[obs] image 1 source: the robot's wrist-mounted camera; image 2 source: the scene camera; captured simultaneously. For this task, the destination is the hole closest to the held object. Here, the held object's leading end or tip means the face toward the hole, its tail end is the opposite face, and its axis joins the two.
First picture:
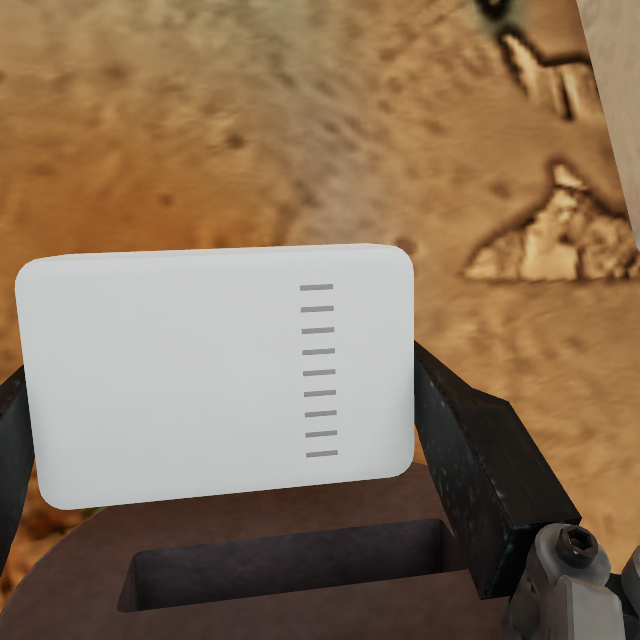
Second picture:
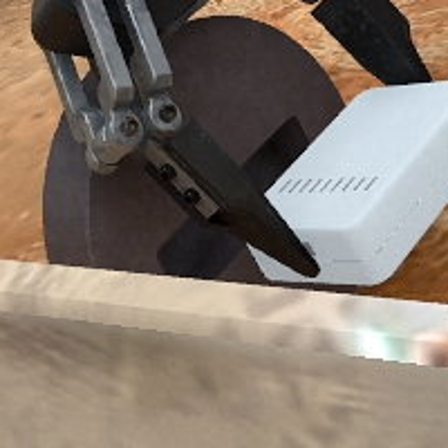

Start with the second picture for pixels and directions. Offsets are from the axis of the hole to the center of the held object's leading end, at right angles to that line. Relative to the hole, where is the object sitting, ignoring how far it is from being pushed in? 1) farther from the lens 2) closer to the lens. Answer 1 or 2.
1

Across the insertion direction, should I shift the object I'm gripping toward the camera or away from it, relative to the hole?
I should shift it toward the camera.

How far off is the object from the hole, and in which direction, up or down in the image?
8.0 mm up

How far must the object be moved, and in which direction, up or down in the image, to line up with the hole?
8.0 mm down
